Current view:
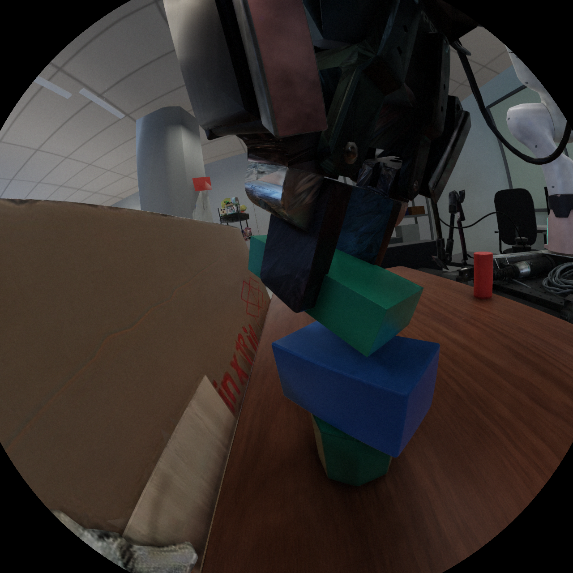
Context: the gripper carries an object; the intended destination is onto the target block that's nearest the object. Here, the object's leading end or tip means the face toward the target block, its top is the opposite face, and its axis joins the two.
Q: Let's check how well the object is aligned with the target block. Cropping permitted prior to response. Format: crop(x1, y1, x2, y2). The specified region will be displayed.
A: crop(140, 160, 470, 490)
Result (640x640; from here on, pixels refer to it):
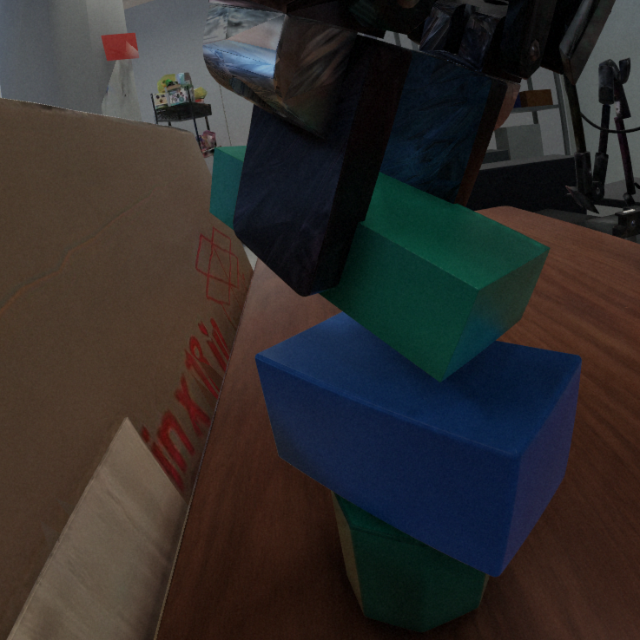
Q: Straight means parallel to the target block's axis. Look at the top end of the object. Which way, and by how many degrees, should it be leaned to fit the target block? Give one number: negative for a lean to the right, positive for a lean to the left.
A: +20°
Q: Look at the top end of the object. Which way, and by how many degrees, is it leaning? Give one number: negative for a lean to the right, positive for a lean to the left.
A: -20°
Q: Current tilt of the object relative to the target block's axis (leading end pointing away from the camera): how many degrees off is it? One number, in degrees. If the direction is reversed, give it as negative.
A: 11
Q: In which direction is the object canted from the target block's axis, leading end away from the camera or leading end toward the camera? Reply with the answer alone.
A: away
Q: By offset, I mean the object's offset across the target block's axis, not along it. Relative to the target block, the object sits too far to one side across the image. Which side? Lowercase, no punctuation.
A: left
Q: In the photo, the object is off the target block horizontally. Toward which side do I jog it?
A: The right side
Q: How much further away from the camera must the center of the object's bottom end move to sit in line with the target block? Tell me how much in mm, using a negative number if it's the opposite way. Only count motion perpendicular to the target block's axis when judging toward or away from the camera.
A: -7.5
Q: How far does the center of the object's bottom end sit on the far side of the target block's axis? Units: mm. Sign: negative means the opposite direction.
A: 7.5
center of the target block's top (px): [405, 359]
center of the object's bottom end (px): [353, 261]
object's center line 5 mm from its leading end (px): [358, 237]
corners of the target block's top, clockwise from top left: [250, 353], [345, 306], [585, 353], [518, 458]
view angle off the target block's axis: 61°
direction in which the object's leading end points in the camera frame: [-0.14, 0.89, 0.43]
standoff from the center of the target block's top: 17.9 mm
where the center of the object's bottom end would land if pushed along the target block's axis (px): [365, 346]
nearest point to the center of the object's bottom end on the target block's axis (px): [395, 267]
